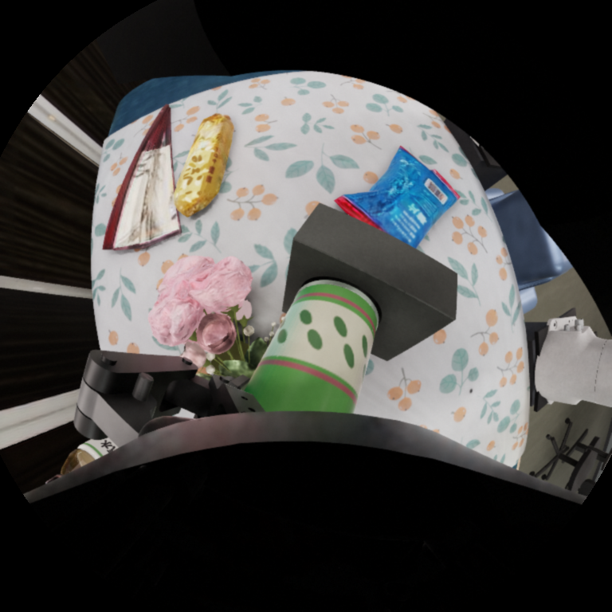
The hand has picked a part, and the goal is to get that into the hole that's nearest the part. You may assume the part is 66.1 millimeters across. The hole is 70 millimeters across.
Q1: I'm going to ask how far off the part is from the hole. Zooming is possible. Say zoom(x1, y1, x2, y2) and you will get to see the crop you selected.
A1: zoom(230, 230, 440, 440)
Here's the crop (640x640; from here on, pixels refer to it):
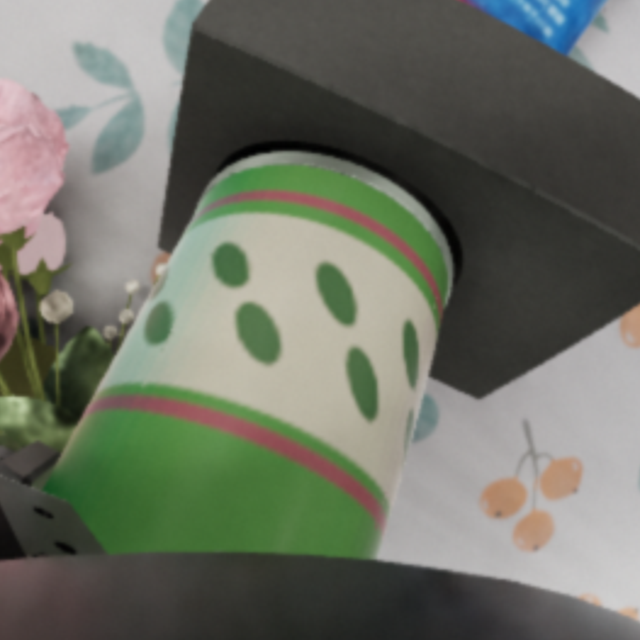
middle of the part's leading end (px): (321, 254)
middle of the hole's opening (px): (333, 234)
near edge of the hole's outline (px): (365, 158)
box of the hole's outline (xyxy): [213, 141, 462, 308]
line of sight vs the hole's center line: 58 deg
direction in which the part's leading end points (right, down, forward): [0.36, -0.70, 0.61]
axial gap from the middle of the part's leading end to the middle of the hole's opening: 10 mm
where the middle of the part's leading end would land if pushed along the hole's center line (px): (335, 222)
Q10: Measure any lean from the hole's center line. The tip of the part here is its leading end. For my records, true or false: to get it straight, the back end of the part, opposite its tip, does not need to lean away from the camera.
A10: False
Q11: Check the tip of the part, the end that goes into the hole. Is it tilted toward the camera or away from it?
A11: Away from it
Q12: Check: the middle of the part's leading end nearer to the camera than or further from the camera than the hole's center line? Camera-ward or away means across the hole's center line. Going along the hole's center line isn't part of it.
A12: nearer
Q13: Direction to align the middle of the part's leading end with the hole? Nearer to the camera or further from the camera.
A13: further
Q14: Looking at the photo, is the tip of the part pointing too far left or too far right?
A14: It's pointing too far left.
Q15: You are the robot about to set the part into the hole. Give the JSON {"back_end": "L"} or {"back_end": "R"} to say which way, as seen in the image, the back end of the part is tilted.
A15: {"back_end": "R"}
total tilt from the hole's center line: 10 deg
